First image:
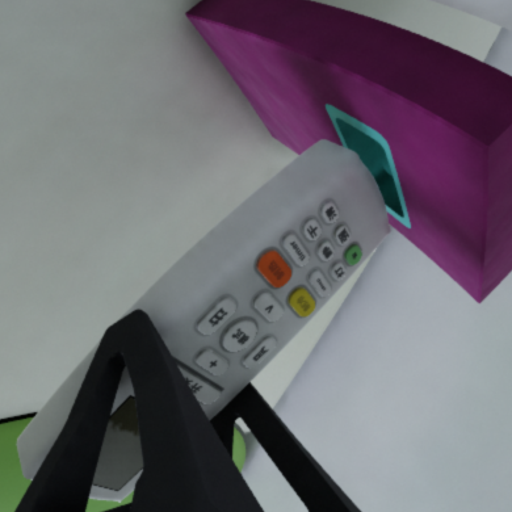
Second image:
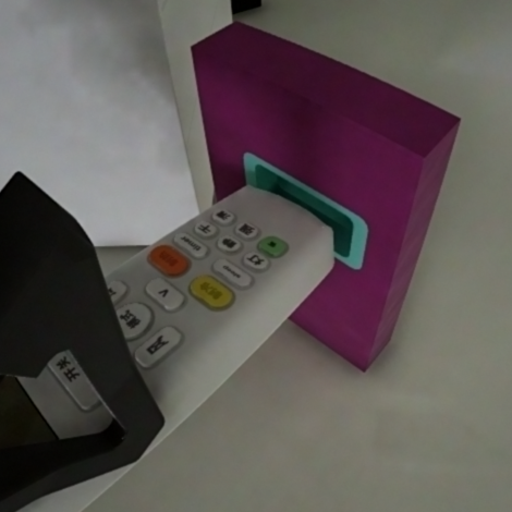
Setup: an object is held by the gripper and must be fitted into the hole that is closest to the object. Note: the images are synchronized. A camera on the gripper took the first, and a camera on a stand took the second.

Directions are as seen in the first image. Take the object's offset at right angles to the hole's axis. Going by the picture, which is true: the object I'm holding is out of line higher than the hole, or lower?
lower

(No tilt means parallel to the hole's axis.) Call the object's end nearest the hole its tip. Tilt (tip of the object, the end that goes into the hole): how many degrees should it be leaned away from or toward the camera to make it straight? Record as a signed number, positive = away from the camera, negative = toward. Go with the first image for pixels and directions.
-5°

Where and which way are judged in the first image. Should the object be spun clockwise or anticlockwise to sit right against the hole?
clockwise

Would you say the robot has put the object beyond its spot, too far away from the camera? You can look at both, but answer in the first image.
Yes
